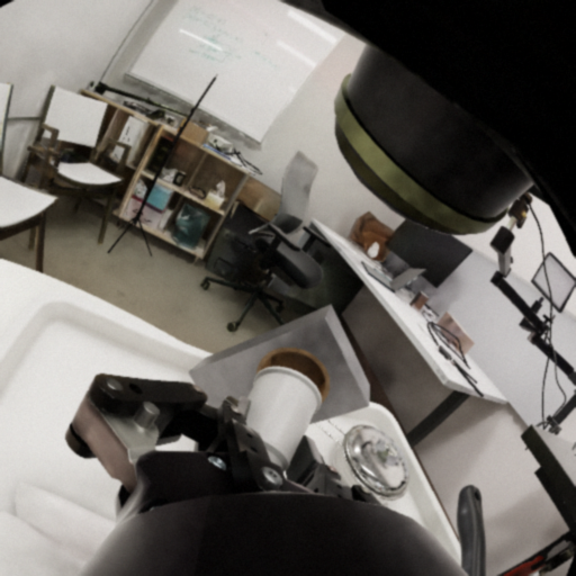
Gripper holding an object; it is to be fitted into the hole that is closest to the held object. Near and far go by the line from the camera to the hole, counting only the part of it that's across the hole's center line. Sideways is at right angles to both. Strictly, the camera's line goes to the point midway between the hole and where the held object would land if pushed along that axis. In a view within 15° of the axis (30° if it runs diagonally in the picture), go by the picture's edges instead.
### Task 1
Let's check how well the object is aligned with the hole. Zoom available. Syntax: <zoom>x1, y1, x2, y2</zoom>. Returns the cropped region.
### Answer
<zoom>210, 260, 390, 440</zoom>
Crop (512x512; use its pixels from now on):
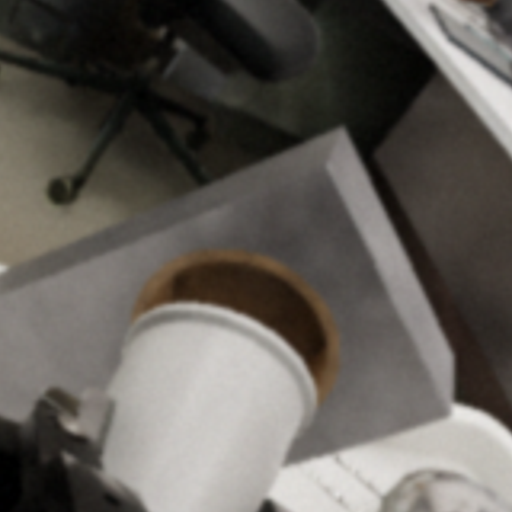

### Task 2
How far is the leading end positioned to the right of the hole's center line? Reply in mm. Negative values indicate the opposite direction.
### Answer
0.3

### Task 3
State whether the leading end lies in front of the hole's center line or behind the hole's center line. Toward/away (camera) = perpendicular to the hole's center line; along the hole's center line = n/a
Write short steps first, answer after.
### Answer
Leading end at (218, 377), hole at (232, 346)
Gap along the axis ≈ 19.1 mm
Pushed straight in, it lands at (238, 338)
Its miss has a component of 9.5 px toward the viewer
Scale that way ≈ 3.32 px/mm
Offset = 9.5 / 3.32 = 2.9 mm
Final answer: in front

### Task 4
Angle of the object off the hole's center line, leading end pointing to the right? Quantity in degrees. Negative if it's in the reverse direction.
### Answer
0

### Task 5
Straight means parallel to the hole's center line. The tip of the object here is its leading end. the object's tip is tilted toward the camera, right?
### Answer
yes

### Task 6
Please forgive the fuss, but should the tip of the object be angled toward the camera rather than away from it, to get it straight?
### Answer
No
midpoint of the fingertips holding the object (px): (162, 485)
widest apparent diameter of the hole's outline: 189 px
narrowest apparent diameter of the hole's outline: 157 px
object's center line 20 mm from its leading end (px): (187, 441)
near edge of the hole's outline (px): (268, 270)
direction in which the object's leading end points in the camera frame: [0.34, -0.44, 0.83]
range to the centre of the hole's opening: 21.7 cm
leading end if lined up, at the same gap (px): (213, 386)
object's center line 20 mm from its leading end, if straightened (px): (195, 426)
